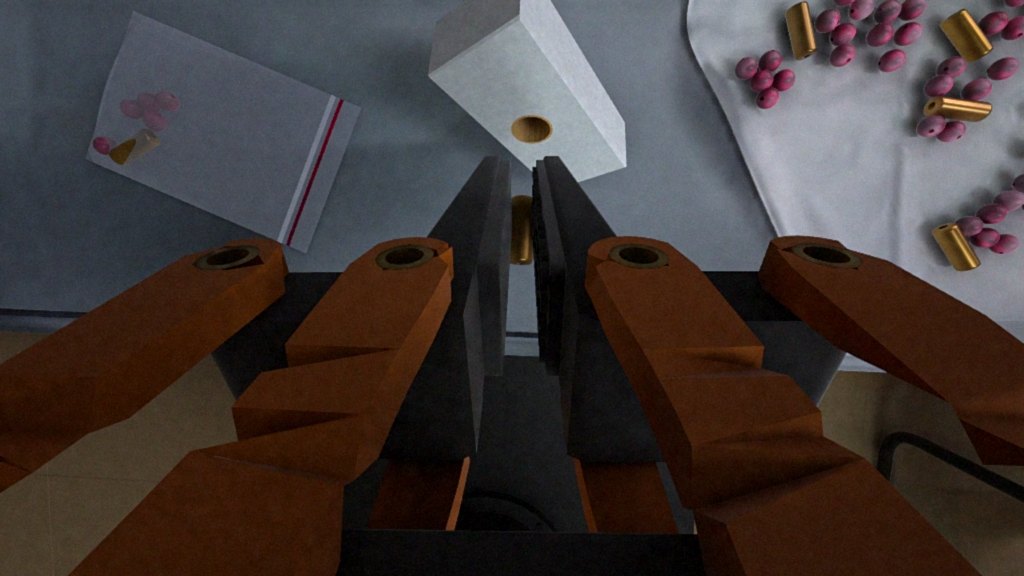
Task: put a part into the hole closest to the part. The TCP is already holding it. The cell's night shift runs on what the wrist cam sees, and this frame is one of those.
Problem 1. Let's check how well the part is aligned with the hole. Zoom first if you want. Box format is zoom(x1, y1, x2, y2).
zoom(400, 40, 660, 300)
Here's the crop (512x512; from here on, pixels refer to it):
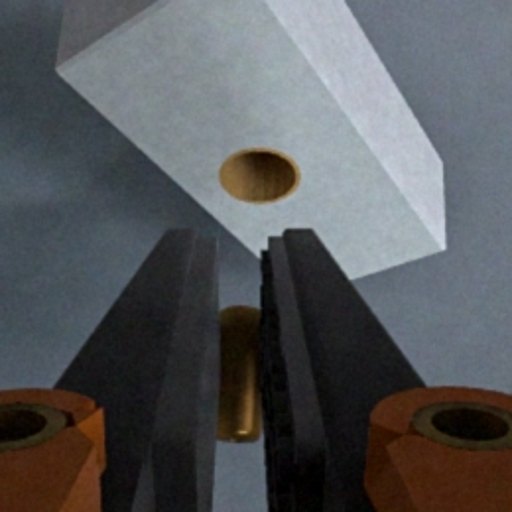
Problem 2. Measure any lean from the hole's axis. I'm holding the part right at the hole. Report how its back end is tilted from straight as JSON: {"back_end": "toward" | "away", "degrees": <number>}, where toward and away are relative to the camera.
{"back_end": "away", "degrees": 14}
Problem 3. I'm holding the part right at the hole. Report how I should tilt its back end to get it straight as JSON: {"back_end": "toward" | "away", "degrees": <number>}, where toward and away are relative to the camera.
{"back_end": "toward", "degrees": 14}
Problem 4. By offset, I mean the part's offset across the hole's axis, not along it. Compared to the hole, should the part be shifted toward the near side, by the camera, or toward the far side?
Toward the near side, 2.9 mm.
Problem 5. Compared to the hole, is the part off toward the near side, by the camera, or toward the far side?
Toward the far side, 2.9 mm.
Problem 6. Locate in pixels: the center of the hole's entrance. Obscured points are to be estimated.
[259, 177]
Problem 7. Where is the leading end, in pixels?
[242, 310]
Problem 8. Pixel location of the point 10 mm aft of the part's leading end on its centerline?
[239, 377]
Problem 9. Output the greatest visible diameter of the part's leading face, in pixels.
49
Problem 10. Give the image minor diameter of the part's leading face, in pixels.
15
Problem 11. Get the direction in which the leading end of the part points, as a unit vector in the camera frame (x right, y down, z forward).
[0.04, -1.00, 0.06]
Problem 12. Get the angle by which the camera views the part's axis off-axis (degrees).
73
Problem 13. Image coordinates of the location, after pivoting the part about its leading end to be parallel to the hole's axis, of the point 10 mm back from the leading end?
[239, 371]
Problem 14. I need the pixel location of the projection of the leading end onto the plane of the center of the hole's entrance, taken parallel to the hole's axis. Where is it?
[248, 189]
